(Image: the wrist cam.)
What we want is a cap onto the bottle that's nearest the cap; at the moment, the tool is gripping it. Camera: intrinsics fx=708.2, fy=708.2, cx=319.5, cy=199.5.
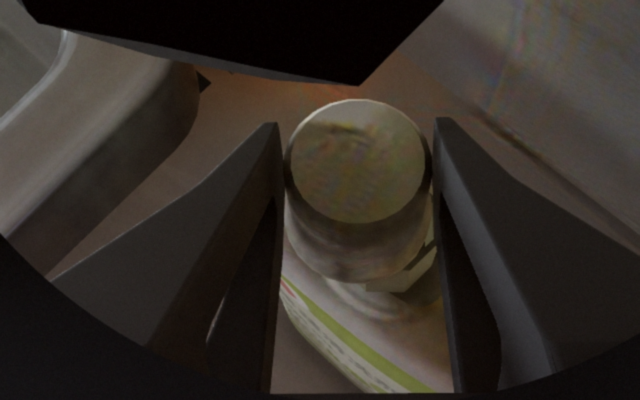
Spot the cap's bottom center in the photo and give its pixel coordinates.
(356, 212)

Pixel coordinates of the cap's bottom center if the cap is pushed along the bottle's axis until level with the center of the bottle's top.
(356, 231)

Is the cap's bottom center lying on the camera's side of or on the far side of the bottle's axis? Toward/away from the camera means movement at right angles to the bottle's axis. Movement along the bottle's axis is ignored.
Camera's side

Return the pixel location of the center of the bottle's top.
(388, 220)

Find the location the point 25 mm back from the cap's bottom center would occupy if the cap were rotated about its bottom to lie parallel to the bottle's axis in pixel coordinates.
(355, 165)

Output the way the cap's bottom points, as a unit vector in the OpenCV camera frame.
[0.04, 0.36, 0.93]

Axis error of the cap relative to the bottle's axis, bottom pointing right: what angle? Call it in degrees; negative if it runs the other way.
-0.6

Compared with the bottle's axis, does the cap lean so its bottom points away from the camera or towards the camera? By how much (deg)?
Towards, 0.8 deg

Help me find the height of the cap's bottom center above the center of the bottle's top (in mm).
12.7 mm

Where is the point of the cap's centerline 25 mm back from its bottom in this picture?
(357, 163)
